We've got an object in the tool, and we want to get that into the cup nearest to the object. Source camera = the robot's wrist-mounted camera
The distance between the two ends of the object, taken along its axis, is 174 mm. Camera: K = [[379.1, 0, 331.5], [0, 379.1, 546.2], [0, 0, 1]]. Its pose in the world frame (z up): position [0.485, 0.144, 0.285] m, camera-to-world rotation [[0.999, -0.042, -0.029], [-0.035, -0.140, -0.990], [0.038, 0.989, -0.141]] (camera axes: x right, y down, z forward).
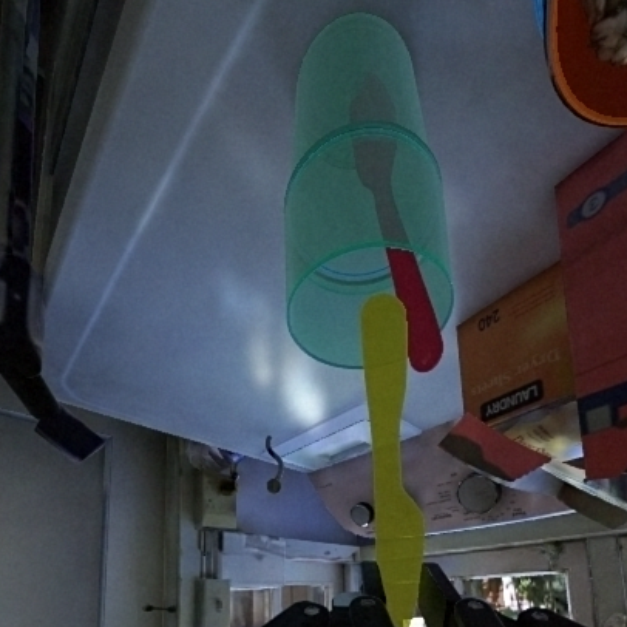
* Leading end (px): (382, 294)
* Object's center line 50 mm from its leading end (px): (386, 397)
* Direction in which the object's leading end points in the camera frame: [-0.03, -1.00, 0.06]
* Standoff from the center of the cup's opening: 0.3 mm
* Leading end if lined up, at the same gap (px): (369, 320)
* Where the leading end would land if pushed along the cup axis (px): (382, 293)
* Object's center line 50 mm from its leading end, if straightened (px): (388, 392)
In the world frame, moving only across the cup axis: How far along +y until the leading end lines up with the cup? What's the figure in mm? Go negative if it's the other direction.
-16.7
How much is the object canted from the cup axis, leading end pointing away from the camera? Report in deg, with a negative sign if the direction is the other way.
-5
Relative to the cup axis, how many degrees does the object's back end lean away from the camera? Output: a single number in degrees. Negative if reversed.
5
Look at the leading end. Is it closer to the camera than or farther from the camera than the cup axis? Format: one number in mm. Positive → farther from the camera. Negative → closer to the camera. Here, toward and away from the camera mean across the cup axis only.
-15.9
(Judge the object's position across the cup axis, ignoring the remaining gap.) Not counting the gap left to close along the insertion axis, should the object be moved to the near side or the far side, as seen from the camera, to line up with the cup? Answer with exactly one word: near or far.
far
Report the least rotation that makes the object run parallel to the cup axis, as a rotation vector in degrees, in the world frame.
[-5, 0, 0]
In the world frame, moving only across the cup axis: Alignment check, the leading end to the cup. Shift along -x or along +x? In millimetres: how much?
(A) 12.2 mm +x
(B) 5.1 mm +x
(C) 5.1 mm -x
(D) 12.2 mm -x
C
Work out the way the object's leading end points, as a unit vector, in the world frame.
[0.01, 0.09, -1.00]
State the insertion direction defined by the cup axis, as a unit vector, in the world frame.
[0.00, 0.00, -1.00]
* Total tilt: 5°
